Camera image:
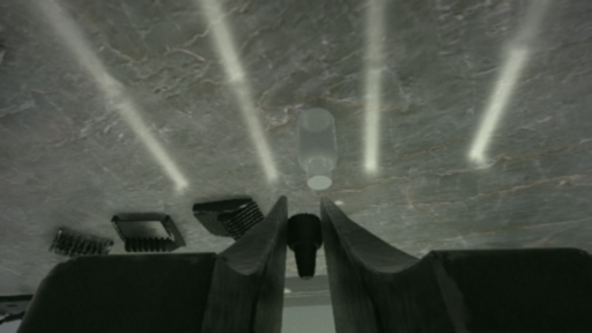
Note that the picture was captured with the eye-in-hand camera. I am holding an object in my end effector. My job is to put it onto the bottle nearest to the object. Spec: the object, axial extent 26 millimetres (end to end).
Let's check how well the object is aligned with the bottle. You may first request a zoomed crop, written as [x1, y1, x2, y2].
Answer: [190, 110, 380, 300]
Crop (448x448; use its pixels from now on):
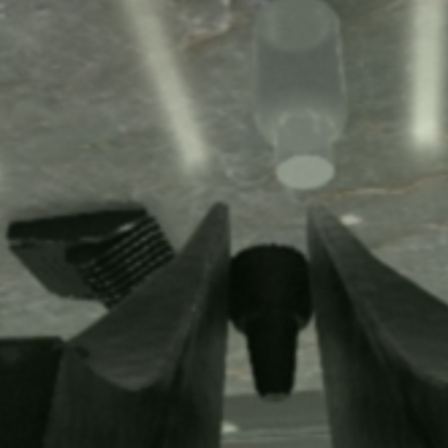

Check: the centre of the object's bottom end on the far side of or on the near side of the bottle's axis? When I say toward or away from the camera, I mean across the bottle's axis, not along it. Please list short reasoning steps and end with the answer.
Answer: Leading end at (268,264), bottle at (305,172)
Gap along the axis ≈ 18.9 mm
Pushed straight on, it lands at (266,182)
Its miss has a component of 8.5 px to the far side
Scale that way ≈ 2.85 px/mm
Offset = 8.5 / 2.85 = 3.0 mm
Answer: far side

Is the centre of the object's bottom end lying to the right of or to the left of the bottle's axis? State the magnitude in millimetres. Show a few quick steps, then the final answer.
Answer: Leading end at (268,264), bottle at (305,172)
Gap along the axis ≈ 18.9 mm
Pushed straight on, it lands at (266,182)
Its miss has a component of 39.0 px left
Scale that way ≈ 4.91 px/mm
Offset = 39.0 / 4.91 = 7.9 mm
Answer: 7.9 mm left
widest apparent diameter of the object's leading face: 80 px
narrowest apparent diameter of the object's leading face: 41 px
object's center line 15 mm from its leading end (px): (272,339)
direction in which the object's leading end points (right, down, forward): [-0.03, -0.77, 0.64]
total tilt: 2°
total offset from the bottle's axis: 8.5 mm
